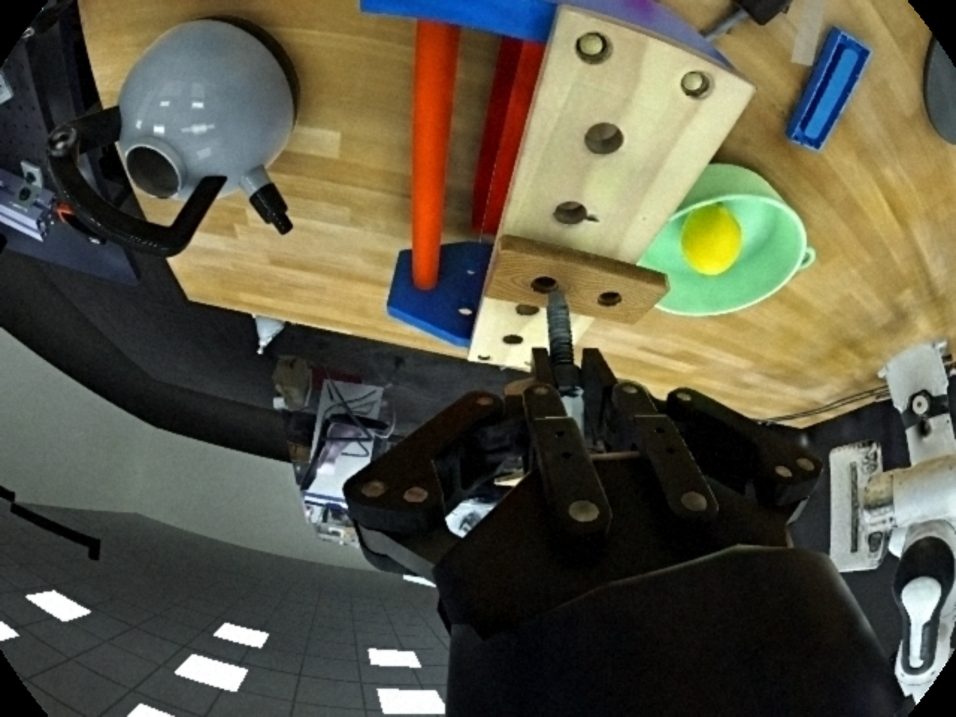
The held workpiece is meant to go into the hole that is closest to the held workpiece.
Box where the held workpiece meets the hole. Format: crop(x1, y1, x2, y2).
crop(490, 230, 640, 380)
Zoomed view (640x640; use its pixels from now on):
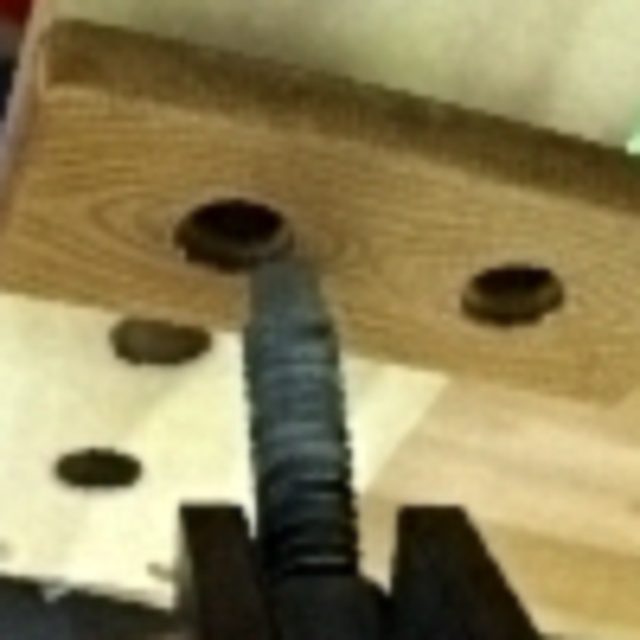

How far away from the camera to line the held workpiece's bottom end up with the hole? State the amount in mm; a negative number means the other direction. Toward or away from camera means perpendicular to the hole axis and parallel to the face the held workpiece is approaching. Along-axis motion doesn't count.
-5

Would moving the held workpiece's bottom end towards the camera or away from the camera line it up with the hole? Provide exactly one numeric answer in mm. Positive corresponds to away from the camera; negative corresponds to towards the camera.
-5

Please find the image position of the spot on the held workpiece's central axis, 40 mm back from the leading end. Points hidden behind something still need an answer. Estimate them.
(312, 591)

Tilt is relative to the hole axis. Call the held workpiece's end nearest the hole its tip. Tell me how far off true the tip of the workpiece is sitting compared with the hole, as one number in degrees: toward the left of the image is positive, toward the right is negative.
3°

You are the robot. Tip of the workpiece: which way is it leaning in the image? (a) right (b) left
b

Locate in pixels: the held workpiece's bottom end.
(283, 277)

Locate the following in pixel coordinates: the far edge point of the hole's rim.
(234, 270)

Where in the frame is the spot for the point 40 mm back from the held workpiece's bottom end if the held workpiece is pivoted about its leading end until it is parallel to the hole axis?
(290, 594)

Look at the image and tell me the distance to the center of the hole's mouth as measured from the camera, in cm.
19.1 cm

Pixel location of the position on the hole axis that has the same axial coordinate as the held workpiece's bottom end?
(233, 251)

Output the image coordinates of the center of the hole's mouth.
(233, 237)

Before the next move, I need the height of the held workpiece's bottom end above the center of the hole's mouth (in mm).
2 mm

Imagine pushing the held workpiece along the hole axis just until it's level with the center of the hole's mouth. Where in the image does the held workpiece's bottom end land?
(283, 263)

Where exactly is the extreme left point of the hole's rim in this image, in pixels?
(175, 238)

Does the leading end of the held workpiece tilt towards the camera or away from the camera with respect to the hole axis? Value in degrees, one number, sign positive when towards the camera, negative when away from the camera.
-1

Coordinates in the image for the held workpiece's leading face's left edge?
(247, 279)
